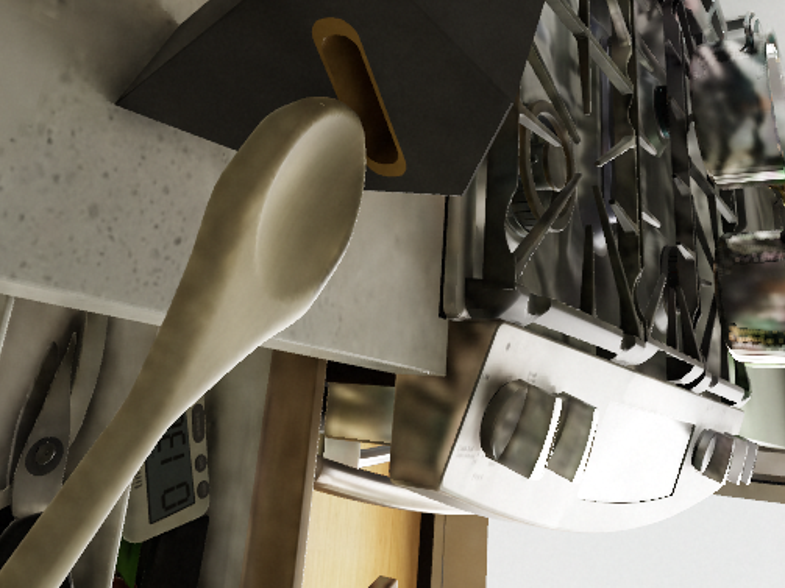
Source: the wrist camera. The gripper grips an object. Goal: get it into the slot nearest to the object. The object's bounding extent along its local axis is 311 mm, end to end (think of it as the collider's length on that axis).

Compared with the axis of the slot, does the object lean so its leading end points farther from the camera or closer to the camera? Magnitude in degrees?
0°
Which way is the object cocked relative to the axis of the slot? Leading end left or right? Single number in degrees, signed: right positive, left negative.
6
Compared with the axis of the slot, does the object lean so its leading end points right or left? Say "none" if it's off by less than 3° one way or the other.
right
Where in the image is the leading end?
(354,120)
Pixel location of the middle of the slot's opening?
(361,104)
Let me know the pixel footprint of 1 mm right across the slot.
3.1
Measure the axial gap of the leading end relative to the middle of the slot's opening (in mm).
8 mm
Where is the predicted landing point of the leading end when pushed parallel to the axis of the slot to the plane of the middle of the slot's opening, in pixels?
(362,104)
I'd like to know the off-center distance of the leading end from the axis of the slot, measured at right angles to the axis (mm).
0 mm
